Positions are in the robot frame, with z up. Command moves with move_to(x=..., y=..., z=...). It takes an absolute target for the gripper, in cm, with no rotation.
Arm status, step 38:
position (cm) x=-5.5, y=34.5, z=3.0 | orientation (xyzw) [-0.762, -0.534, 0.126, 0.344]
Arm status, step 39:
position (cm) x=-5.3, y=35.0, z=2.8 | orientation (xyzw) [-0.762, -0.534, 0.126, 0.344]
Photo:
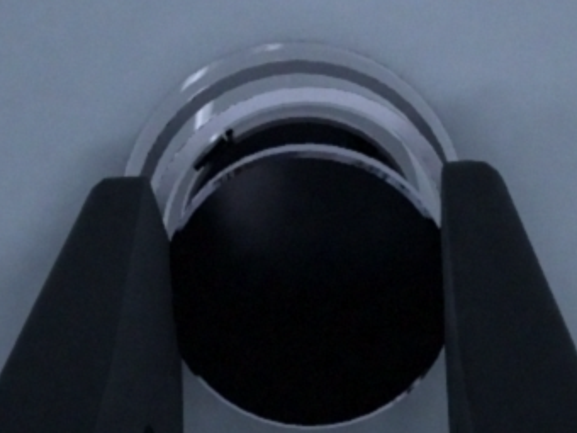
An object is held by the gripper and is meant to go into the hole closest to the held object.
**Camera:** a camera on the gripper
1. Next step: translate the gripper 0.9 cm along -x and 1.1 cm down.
move_to(x=-6.2, y=35.0, z=1.7)
